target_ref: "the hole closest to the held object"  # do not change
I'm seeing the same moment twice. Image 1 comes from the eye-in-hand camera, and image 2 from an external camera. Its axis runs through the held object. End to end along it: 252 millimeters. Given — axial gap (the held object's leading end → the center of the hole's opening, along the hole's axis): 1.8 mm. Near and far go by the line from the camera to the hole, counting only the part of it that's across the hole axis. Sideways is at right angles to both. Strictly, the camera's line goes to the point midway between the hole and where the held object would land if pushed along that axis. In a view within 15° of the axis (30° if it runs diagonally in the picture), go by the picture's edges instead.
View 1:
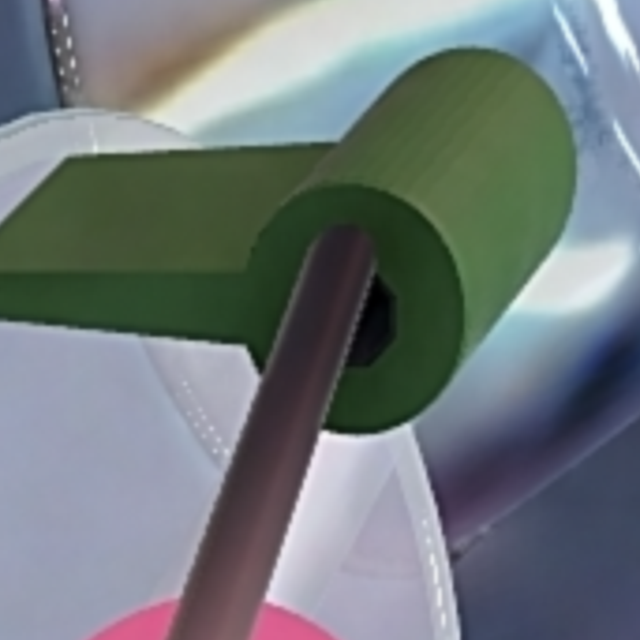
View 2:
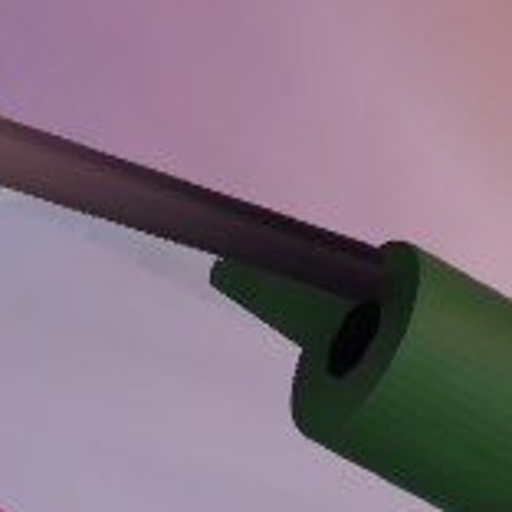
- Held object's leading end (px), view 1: [342, 257]
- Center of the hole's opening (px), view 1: [349, 316]
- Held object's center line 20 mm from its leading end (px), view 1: [270, 461]
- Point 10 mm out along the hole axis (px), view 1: [286, 391]
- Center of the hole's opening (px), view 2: [354, 337]
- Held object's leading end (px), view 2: [365, 273]
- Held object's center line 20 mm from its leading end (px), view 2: [158, 203]
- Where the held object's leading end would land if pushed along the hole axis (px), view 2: [384, 283]
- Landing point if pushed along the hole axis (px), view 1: [354, 243]

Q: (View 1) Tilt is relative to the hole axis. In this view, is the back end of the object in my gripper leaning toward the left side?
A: No

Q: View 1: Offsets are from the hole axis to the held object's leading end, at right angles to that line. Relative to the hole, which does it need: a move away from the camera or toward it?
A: away

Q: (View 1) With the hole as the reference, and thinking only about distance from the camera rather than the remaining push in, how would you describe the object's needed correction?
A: Further from the camera

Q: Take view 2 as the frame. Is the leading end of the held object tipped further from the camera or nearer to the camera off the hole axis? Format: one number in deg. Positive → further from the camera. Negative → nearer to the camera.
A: 12
